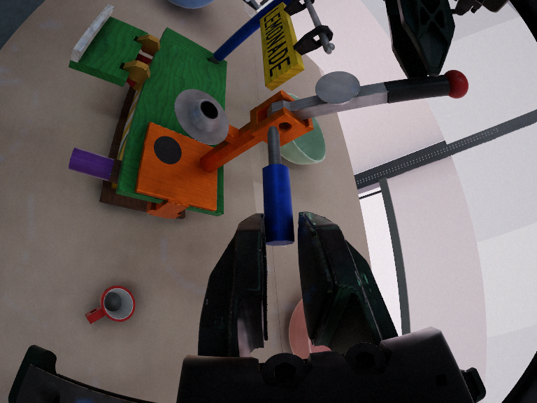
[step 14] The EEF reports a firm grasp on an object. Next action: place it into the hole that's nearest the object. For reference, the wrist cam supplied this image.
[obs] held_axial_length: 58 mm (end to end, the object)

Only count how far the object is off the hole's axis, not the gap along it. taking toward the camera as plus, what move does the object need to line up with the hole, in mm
-9.3 mm
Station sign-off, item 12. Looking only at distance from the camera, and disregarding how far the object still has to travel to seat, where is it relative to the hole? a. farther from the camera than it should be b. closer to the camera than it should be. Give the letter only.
b
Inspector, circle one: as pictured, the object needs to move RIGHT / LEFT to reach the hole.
Right
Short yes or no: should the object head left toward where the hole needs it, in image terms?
No
